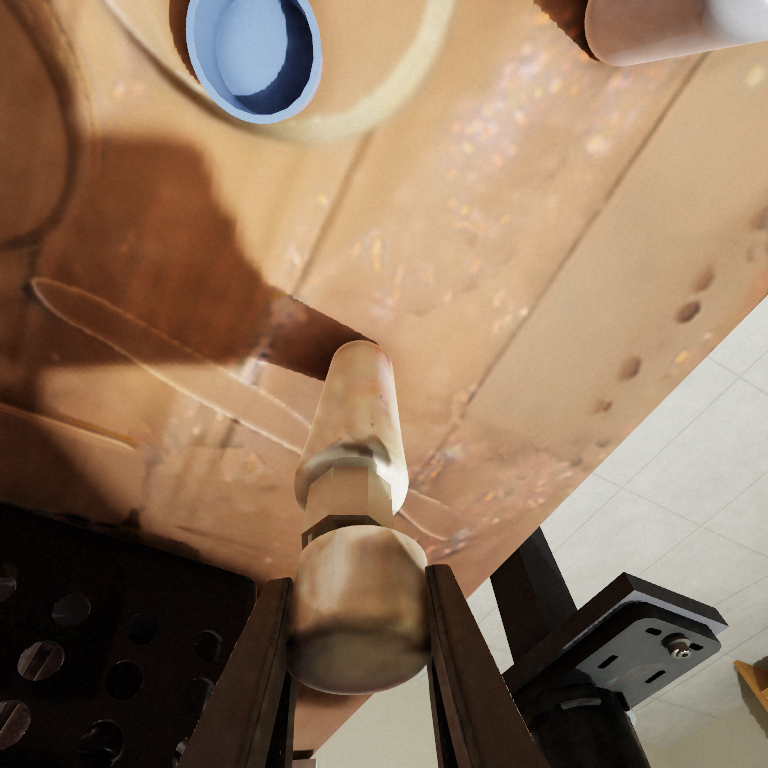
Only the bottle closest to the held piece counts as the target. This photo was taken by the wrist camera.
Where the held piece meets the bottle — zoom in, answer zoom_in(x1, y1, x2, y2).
zoom_in(200, 450, 480, 730)
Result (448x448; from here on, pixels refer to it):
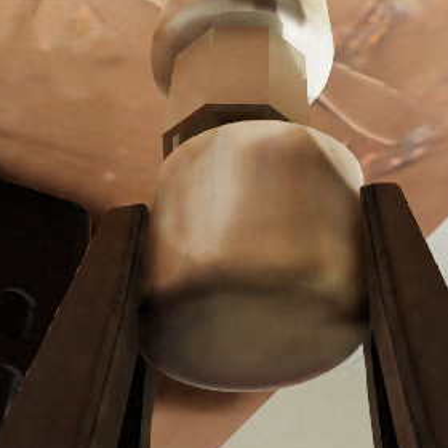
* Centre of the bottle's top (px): (236, 156)
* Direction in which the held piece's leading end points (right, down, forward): [-0.01, -0.55, 0.83]
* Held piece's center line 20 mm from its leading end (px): (254, 341)
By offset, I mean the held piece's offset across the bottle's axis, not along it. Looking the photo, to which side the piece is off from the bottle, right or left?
Right
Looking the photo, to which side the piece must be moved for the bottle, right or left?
Left
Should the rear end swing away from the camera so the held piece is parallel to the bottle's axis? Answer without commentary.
No
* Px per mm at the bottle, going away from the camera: 4.8
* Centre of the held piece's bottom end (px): (260, 180)
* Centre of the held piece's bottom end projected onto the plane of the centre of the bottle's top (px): (260, 143)
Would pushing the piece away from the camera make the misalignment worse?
No
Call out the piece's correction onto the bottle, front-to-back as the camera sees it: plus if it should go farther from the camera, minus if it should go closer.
+3 mm
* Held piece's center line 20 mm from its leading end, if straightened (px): (258, 333)
